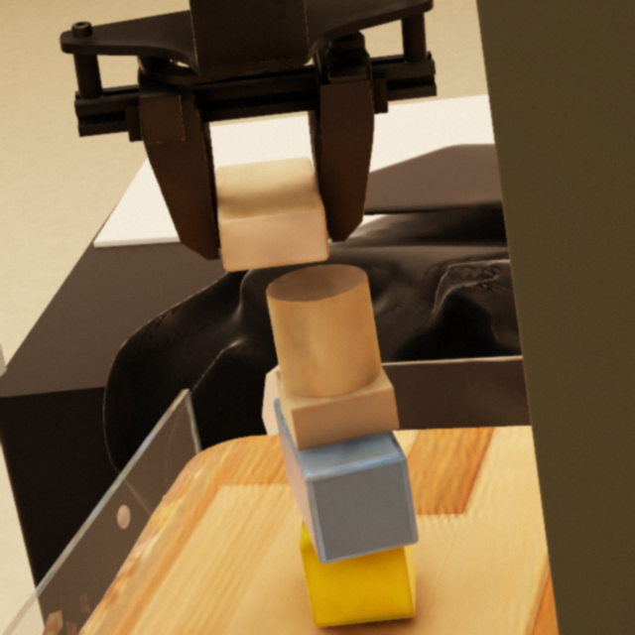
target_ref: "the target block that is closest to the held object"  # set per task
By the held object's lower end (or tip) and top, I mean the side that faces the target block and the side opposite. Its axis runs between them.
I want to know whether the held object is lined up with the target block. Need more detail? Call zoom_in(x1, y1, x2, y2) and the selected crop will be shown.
zoom_in(130, 90, 410, 370)
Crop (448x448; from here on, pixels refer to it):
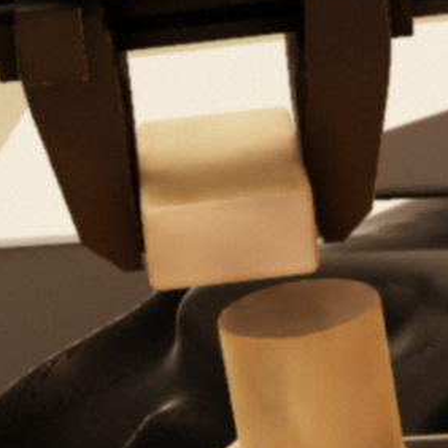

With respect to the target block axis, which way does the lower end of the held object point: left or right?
left

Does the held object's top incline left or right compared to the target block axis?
right

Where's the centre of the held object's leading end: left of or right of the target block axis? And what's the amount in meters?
0.0102 m left

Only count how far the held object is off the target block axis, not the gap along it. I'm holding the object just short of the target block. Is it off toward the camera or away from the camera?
It's off away from the camera.

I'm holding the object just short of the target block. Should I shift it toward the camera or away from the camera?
I should shift it toward the camera.

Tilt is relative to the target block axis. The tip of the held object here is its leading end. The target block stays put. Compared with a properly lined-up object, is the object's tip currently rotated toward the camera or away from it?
The tip is rotated 3° toward the camera.

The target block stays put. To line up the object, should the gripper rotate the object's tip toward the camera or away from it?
Rotate the tip 3° away from the camera.

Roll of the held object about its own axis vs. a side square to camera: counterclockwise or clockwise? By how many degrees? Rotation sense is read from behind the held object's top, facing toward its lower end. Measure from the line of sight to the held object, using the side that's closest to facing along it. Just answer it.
1° counterclockwise
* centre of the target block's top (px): [298, 307]
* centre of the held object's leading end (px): [228, 236]
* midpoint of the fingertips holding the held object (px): [226, 220]
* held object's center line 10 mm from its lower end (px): [222, 182]
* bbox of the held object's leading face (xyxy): [144, 184, 320, 294]
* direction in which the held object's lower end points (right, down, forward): [0.10, 0.95, 0.31]
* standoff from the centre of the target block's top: 0.0121 m
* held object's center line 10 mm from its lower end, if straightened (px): [218, 183]
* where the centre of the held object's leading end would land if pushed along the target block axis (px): [239, 299]
